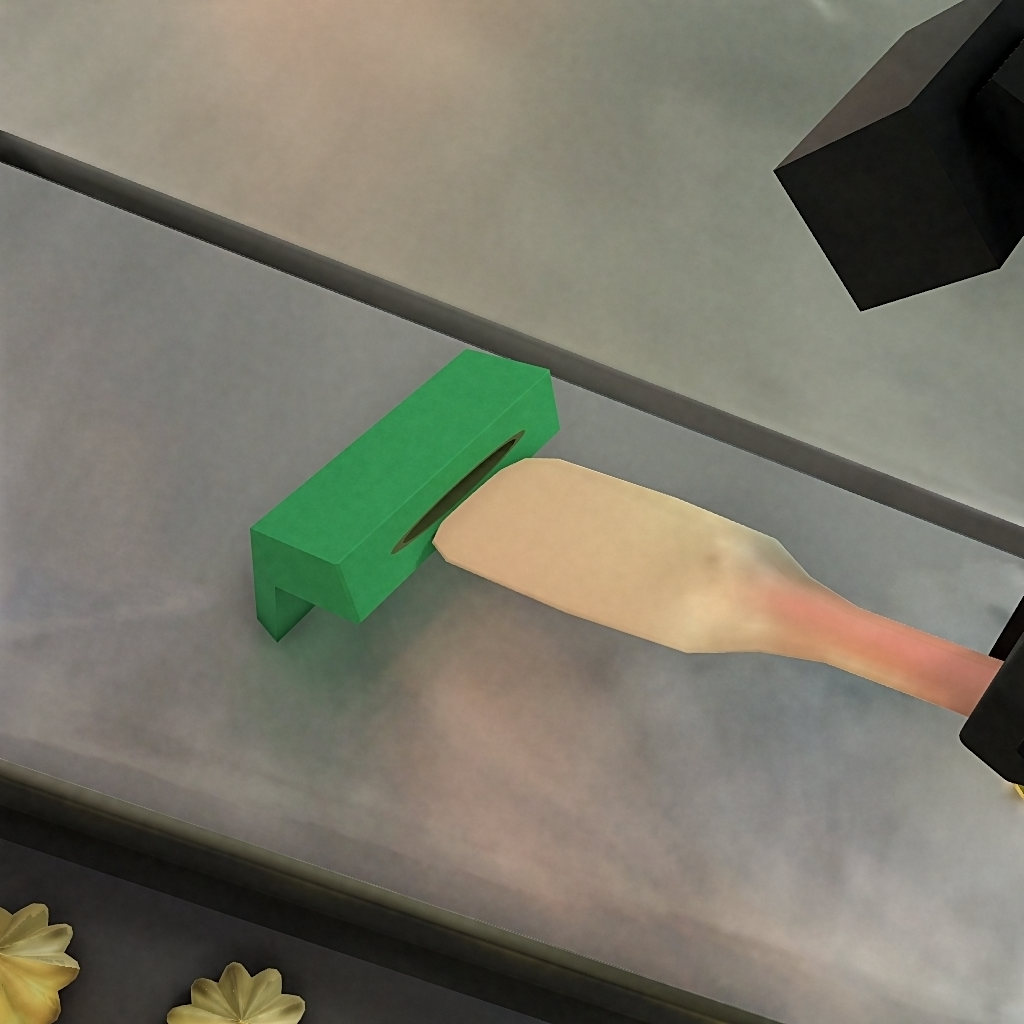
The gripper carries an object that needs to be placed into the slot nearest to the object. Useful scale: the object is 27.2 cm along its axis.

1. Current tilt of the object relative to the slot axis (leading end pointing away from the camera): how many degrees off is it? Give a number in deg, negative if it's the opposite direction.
+1

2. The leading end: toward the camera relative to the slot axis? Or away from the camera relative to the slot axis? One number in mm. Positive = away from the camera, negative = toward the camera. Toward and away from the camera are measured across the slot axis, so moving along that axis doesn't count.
+5

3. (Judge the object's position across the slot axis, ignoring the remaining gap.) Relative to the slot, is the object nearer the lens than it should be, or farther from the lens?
Farther

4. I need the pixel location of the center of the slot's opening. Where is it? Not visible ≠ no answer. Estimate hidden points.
(461, 488)

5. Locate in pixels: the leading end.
(472, 495)

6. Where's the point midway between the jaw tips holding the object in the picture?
(999, 716)

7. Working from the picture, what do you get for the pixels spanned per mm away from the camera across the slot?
2.1

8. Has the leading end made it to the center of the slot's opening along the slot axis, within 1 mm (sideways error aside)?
yes

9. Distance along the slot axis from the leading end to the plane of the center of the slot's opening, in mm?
0 mm

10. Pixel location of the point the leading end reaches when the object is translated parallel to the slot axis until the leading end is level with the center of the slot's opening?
(471, 495)

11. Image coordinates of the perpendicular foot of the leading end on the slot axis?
(462, 489)

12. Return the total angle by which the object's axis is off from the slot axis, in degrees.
2
